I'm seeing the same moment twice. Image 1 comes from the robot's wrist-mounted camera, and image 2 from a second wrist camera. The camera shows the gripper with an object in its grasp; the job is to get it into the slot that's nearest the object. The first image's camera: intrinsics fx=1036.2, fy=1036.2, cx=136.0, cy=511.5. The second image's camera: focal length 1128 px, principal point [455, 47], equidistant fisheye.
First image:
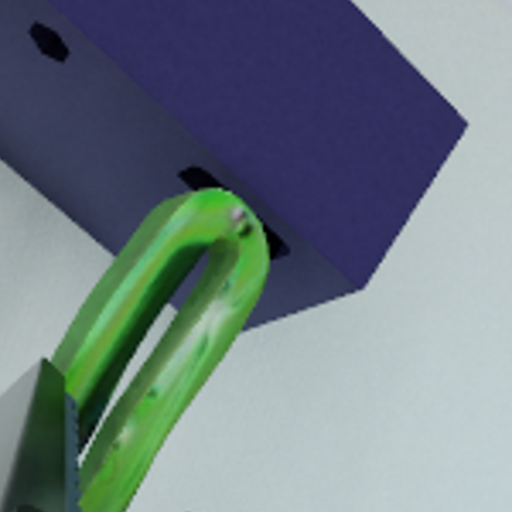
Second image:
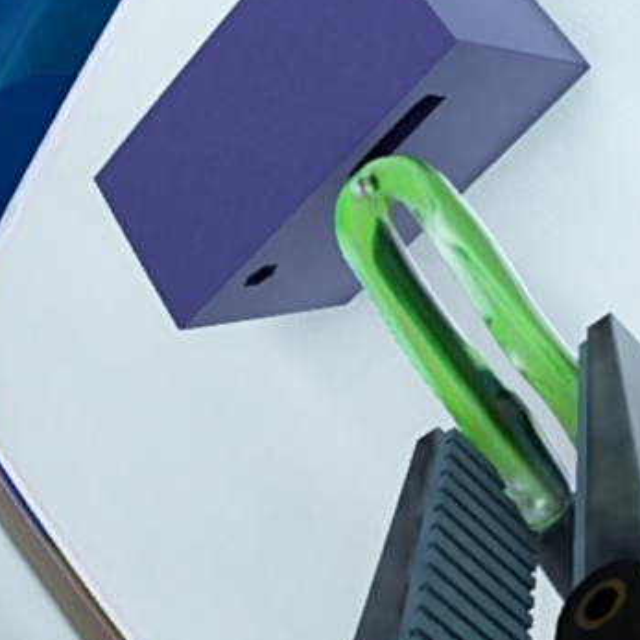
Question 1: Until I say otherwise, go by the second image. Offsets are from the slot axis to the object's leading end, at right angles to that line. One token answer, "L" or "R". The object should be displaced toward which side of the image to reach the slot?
R
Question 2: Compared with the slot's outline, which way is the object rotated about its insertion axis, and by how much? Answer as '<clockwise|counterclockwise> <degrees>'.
clockwise 14
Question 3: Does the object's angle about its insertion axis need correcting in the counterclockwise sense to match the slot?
Yes.
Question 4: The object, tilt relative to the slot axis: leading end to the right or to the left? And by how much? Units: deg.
1 degree right
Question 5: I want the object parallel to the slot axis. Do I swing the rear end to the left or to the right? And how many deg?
1 degree right
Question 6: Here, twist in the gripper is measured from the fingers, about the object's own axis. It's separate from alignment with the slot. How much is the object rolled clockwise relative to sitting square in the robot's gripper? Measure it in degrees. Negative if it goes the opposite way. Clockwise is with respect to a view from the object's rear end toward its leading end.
8
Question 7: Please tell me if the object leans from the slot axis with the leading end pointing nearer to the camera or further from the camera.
Further
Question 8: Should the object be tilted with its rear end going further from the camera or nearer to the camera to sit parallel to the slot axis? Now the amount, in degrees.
3 degrees further
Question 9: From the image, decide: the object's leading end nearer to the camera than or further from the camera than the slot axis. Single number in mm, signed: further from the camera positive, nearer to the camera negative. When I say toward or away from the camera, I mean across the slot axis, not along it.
-10
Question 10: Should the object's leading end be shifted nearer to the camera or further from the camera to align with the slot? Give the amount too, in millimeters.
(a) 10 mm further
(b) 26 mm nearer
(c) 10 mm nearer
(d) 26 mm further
a
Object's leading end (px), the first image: [237, 210]
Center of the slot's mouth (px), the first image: [235, 213]
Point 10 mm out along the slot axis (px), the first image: [206, 255]
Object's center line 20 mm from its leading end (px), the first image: [177, 301]
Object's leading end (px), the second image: [366, 173]
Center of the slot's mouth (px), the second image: [394, 137]
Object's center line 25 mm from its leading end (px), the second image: [440, 284]
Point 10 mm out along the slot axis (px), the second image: [424, 178]
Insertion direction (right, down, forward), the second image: [-0.56, -0.72, 0.40]
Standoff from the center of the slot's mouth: 6 mm
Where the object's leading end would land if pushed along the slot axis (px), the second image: [347, 146]
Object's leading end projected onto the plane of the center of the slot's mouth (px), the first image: [257, 182]
